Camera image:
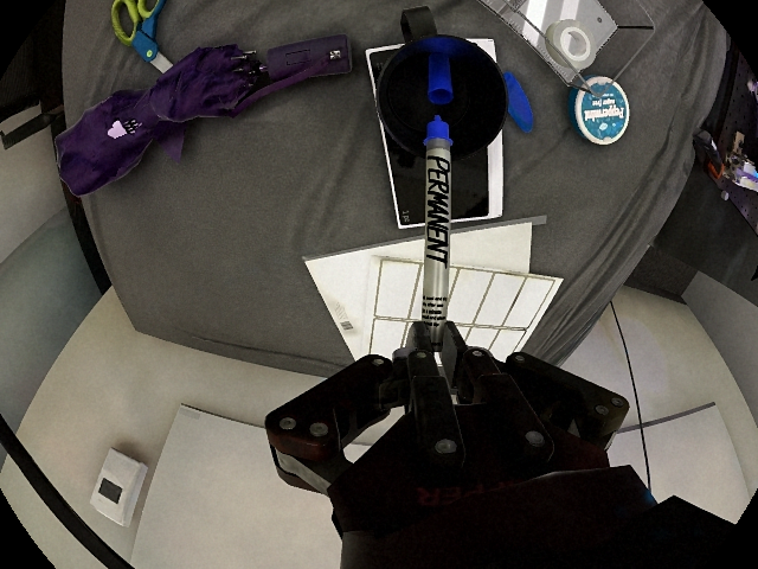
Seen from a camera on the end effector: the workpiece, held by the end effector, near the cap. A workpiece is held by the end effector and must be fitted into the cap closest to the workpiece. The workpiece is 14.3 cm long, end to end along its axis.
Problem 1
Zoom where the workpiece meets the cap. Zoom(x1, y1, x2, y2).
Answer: zoom(370, 70, 520, 220)
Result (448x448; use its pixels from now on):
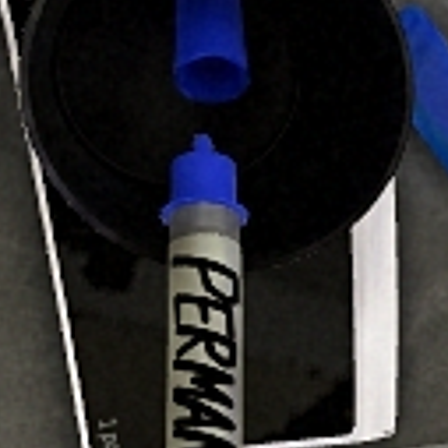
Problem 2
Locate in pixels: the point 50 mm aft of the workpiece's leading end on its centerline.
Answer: (205, 355)
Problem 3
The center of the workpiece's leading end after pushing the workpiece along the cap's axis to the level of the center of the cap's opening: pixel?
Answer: (199, 48)
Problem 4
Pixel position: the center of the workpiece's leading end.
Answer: (202, 135)
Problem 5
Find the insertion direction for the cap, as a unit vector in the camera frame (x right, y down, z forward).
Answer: [0.08, -0.99, 0.15]
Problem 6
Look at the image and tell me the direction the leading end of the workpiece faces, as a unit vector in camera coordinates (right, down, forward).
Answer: [0.04, -1.00, -0.04]
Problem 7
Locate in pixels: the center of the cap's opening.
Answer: (211, 78)
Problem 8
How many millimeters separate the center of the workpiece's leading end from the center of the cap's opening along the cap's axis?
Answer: 28.2 mm
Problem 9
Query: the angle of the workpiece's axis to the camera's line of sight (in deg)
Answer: 59 deg
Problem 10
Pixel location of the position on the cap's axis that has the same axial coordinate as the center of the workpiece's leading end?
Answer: (214, 165)
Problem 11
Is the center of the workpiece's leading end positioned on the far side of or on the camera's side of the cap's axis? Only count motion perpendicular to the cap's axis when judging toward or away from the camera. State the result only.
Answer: camera's side
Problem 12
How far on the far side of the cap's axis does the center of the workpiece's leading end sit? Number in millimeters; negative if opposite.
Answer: -10.1
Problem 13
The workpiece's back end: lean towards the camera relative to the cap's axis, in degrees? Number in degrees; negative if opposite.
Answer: -11
